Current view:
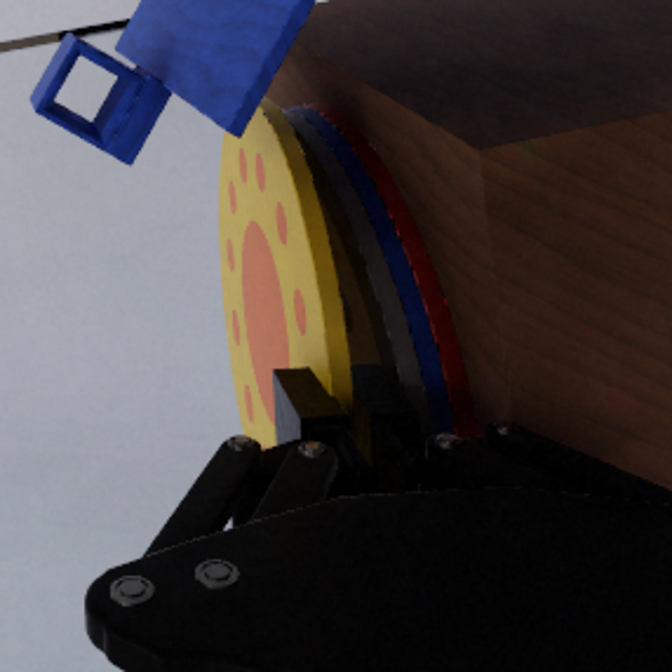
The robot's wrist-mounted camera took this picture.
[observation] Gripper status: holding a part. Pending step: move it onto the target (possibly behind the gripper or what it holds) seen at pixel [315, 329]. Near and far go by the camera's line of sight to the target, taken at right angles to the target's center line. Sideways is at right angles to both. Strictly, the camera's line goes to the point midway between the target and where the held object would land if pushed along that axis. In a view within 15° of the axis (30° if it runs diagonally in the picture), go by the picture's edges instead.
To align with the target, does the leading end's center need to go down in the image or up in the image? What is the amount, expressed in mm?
down, 3 mm

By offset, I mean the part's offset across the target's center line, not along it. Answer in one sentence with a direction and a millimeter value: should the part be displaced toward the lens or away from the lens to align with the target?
It should be displaced 5 mm away from the lens.

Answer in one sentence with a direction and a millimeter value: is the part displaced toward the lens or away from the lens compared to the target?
It is displaced 5 mm toward the lens.

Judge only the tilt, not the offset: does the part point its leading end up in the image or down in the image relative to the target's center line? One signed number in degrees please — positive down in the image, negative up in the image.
+8

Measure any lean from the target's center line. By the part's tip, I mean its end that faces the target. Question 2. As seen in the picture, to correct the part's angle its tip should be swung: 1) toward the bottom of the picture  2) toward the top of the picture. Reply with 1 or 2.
2

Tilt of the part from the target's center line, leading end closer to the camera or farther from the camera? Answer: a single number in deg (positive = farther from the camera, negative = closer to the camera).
0

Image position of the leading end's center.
(282, 319)

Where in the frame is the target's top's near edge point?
(383, 316)

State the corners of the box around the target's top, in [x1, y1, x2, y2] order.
[245, 113, 420, 584]

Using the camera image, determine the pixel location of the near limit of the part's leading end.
(342, 304)

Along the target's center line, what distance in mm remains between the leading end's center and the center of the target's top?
7 mm

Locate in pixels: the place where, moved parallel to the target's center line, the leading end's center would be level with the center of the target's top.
(316, 312)

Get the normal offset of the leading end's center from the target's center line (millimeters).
6 mm
